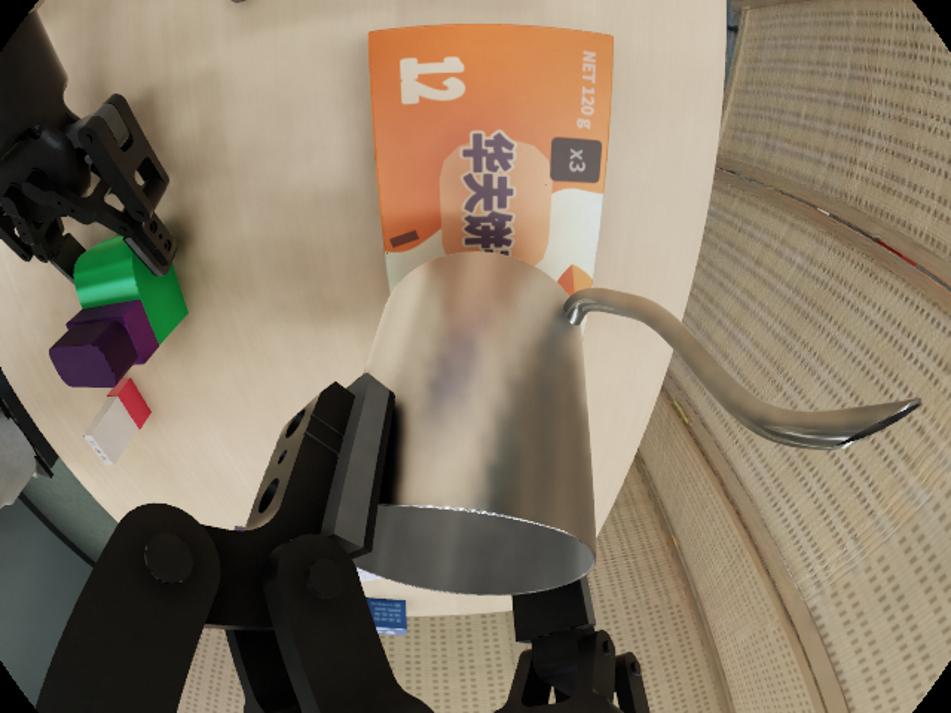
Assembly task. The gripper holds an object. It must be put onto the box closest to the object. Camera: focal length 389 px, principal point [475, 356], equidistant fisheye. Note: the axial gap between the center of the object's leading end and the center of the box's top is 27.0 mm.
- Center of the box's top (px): [493, 304]
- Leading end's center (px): [480, 339]
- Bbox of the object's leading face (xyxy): [383, 250, 580, 404]
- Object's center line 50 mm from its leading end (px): [466, 457]
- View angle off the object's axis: 40°
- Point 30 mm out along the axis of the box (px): [503, 344]
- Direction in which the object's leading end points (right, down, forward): [0.08, -0.67, 0.74]
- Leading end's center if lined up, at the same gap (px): [501, 339]
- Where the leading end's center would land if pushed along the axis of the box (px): [475, 303]
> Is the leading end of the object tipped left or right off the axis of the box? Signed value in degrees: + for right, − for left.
10
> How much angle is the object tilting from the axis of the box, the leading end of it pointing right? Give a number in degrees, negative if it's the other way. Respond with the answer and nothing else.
10
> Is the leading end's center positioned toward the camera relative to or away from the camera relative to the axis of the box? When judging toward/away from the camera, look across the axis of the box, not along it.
Toward
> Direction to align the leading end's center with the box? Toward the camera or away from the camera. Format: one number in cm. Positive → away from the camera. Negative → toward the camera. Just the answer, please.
0.2
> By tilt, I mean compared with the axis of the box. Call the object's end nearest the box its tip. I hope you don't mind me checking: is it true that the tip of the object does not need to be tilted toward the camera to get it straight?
Yes
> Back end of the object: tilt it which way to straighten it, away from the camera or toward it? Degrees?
Toward the camera, 5°
